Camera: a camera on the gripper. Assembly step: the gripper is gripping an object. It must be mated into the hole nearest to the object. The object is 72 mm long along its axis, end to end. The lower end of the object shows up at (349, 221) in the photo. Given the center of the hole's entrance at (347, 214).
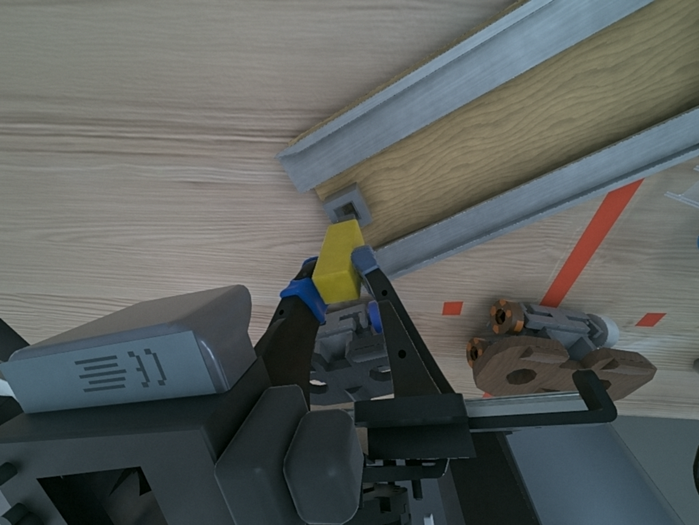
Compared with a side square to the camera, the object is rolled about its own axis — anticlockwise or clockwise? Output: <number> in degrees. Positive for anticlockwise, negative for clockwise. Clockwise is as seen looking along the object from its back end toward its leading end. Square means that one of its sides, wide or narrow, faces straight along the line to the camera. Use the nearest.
27.6
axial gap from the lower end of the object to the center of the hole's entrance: 6 mm

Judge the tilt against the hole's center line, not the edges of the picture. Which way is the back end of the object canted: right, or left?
It's canted left.

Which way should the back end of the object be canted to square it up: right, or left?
It should be canted right.
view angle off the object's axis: 28.3°
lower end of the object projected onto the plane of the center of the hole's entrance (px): (349, 217)
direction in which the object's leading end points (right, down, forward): [0.09, -0.60, 0.79]

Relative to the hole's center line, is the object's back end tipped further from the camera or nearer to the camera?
further

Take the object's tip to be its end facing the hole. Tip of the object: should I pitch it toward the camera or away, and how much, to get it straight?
Away, 3.1°
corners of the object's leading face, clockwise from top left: (339, 216), (354, 212), (358, 225), (344, 229)

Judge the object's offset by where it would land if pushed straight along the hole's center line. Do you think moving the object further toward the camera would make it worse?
No

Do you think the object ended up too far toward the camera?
No
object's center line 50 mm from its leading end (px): (341, 262)
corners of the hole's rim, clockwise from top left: (333, 209), (351, 201), (361, 218), (343, 226)
